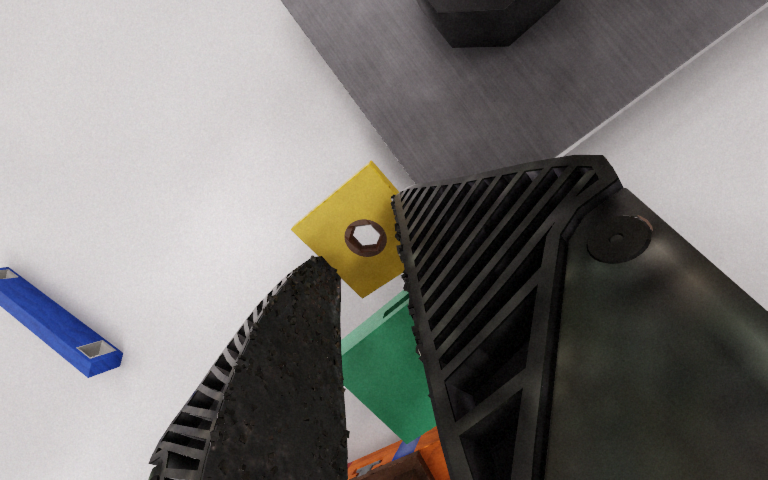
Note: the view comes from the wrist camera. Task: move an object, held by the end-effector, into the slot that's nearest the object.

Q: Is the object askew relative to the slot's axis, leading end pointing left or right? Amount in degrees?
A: 1 degree left
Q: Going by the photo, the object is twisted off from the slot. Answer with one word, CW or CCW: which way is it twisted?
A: CW
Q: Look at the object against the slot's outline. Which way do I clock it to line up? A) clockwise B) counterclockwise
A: B
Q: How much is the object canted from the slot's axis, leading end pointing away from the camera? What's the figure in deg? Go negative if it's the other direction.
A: 10
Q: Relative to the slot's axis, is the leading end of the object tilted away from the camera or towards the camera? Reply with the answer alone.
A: Away
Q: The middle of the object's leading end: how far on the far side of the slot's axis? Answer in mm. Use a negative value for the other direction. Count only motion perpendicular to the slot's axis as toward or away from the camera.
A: -6.8
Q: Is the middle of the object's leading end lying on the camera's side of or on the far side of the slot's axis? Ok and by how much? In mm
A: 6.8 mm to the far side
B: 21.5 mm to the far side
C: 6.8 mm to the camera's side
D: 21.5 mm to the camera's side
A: C
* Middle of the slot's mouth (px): x=418, y=288
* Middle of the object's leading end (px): x=400, y=271
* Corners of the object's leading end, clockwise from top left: x=364, y=292, x=442, y=240, x=442, y=247, x=362, y=299
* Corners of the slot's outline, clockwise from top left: x=384, y=312, x=455, y=255, x=456, y=260, x=382, y=319
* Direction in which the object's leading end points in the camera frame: [0.65, 0.69, 0.31]
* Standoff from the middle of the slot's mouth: 8.8 mm
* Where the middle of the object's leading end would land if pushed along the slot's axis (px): x=422, y=293
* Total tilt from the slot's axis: 10 degrees
